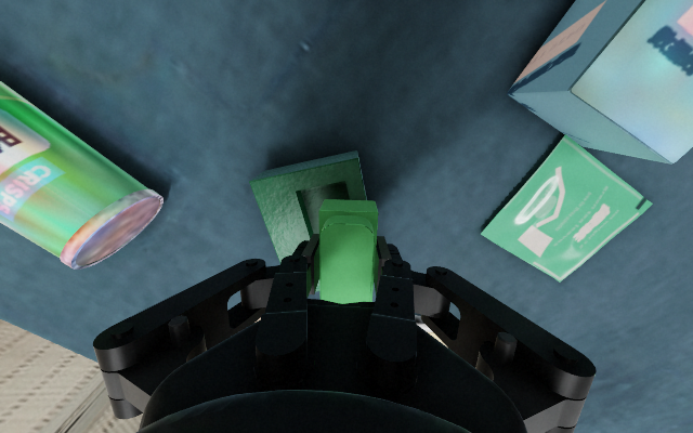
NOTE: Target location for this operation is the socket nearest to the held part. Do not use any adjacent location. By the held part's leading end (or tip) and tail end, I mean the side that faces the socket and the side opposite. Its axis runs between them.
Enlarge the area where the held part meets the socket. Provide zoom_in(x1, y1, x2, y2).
zoom_in(260, 140, 430, 310)
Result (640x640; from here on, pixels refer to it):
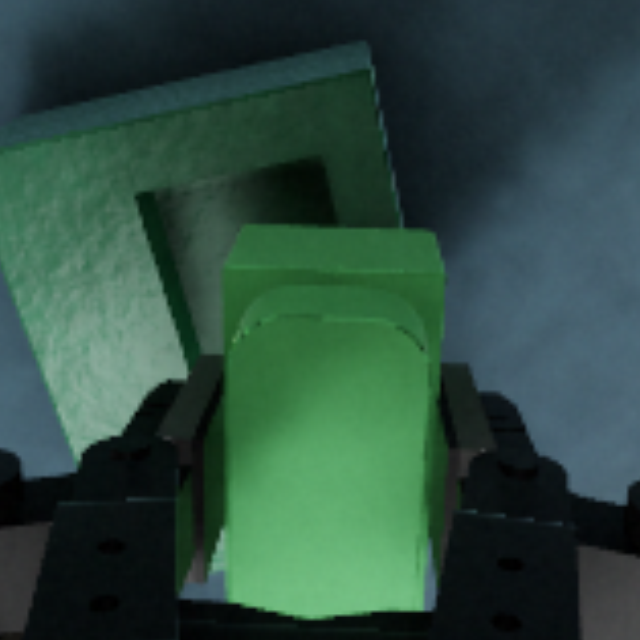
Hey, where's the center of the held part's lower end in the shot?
(333, 402)
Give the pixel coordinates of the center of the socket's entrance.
(270, 338)
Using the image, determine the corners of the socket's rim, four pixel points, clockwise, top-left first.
(133, 193), (322, 154), (392, 466), (227, 494)
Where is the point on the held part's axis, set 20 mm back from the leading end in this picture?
(328, 459)
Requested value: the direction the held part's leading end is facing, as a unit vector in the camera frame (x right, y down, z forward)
[0.04, -0.33, 0.94]
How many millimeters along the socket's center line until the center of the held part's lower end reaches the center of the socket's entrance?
18.9 mm
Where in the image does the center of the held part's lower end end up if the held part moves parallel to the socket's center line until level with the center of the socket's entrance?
(334, 353)
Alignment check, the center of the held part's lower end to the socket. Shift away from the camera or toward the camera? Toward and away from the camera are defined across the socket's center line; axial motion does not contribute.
toward
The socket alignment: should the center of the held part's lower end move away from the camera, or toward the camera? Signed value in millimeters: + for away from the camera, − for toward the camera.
-1.7
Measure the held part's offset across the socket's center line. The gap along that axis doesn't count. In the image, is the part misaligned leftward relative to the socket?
No
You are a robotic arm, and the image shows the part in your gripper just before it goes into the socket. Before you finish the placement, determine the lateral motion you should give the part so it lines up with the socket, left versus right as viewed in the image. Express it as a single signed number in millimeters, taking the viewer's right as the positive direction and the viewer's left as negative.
-12.6 mm
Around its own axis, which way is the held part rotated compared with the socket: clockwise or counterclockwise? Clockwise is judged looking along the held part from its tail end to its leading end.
clockwise
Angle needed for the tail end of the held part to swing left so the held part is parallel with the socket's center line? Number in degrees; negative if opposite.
-1
